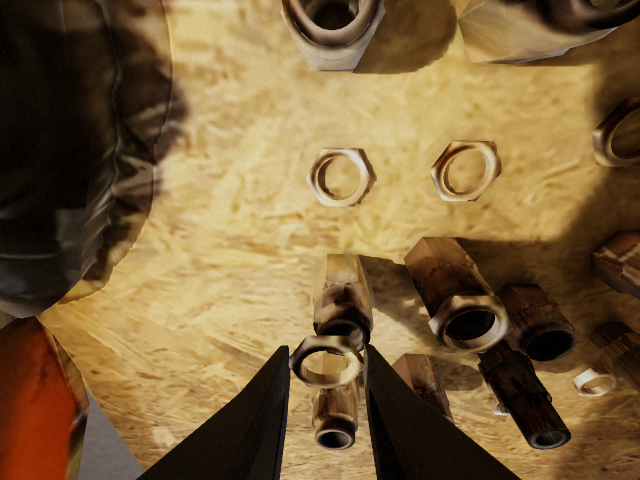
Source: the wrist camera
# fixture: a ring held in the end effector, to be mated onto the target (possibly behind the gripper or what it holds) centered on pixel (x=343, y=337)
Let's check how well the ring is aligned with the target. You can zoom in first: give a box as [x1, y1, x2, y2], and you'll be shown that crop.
[260, 260, 420, 420]
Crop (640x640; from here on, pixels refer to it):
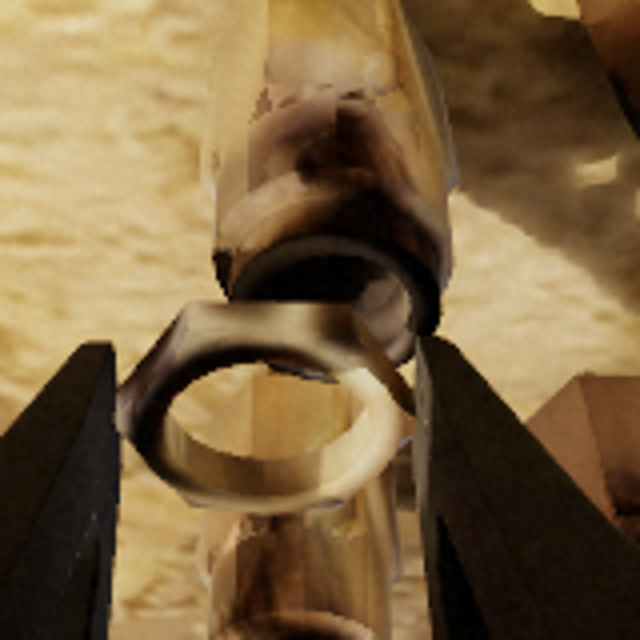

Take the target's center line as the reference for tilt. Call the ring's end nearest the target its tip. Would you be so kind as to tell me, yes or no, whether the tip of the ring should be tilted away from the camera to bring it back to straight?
Yes

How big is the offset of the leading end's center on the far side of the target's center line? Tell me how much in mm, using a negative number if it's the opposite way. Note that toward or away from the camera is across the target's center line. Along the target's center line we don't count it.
4

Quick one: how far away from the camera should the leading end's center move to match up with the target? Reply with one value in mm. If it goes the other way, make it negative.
-4

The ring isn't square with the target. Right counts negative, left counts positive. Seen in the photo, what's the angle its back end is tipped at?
-2°

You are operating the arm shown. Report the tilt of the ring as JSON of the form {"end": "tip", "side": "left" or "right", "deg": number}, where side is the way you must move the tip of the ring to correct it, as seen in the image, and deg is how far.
{"end": "tip", "side": "right", "deg": 2}

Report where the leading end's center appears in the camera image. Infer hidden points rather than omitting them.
[266, 395]

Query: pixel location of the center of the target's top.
[335, 309]

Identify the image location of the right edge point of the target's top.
[443, 309]

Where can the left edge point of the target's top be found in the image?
[227, 308]

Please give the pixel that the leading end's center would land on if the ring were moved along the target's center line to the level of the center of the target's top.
[267, 338]

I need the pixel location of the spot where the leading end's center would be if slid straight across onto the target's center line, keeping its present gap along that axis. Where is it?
[337, 365]

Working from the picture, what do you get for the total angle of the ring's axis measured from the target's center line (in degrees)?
2
